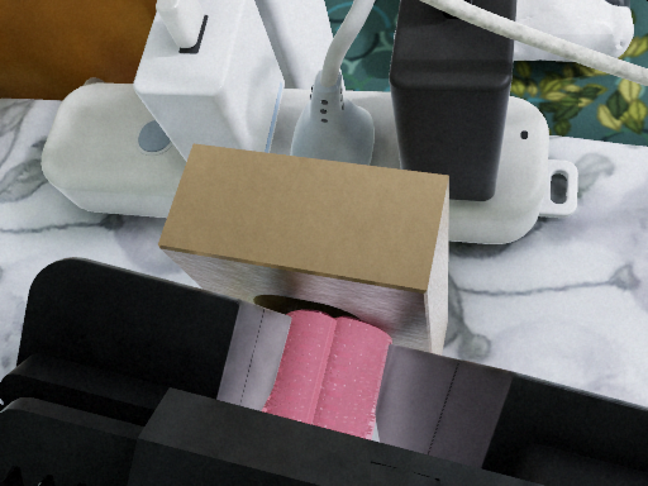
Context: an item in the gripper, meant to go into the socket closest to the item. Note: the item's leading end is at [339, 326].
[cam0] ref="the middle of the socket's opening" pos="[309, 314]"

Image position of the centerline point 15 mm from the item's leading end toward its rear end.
[325, 384]

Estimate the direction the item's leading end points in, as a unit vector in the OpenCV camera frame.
[0.24, -0.90, 0.36]

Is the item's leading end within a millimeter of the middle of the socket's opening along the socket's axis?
yes

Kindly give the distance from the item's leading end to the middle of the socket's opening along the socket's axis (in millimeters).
1

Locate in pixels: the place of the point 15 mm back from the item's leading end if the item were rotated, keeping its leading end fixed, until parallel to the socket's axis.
[326, 384]

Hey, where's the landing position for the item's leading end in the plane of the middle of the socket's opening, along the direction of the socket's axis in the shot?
[340, 324]

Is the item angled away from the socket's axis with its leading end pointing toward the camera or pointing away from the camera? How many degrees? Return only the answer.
1 degree away
